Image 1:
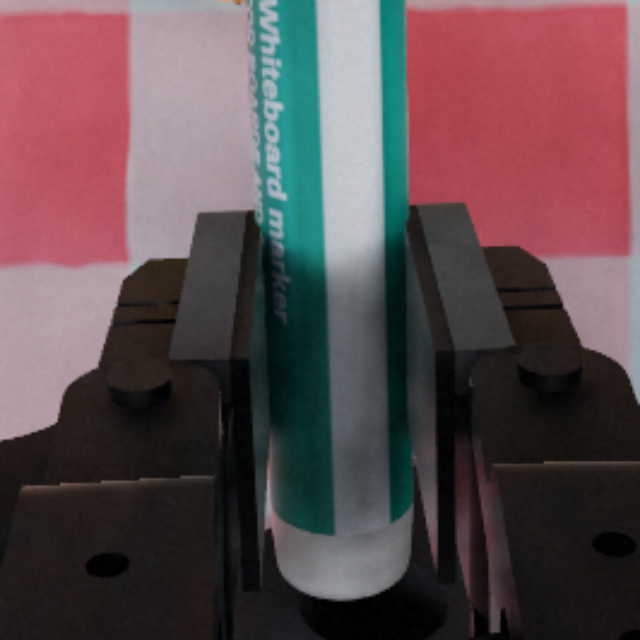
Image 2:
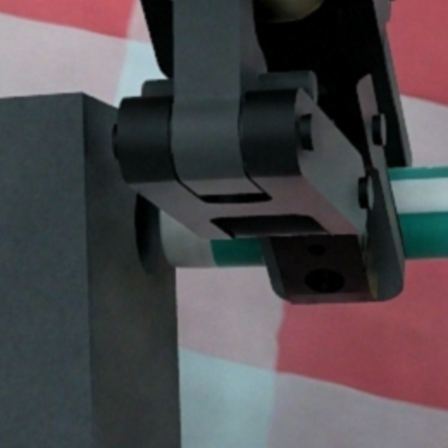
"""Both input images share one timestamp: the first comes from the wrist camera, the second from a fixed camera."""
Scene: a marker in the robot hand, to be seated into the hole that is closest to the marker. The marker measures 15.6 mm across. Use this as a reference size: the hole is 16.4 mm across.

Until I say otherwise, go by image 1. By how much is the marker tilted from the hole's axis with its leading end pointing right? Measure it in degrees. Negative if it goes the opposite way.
1
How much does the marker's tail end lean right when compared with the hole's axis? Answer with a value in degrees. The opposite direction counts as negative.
-1
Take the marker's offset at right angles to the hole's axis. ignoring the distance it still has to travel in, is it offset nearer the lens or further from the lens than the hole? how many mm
further from the lens, 3 mm
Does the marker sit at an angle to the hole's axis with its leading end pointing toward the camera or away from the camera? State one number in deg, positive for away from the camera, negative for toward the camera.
-2
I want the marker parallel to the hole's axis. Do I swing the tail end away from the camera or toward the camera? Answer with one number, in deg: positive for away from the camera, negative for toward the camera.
-2
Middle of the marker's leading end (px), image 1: [343, 565]
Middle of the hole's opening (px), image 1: [374, 600]
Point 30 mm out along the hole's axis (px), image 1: [372, 353]
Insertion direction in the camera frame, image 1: [0.02, 0.94, 0.35]
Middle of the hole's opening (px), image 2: [147, 228]
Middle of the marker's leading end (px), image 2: [167, 225]
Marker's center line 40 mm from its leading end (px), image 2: [400, 214]
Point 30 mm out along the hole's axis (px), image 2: [321, 218]
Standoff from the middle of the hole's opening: 0.2 cm
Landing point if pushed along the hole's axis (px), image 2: [154, 226]
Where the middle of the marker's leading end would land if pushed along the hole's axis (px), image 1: [343, 582]
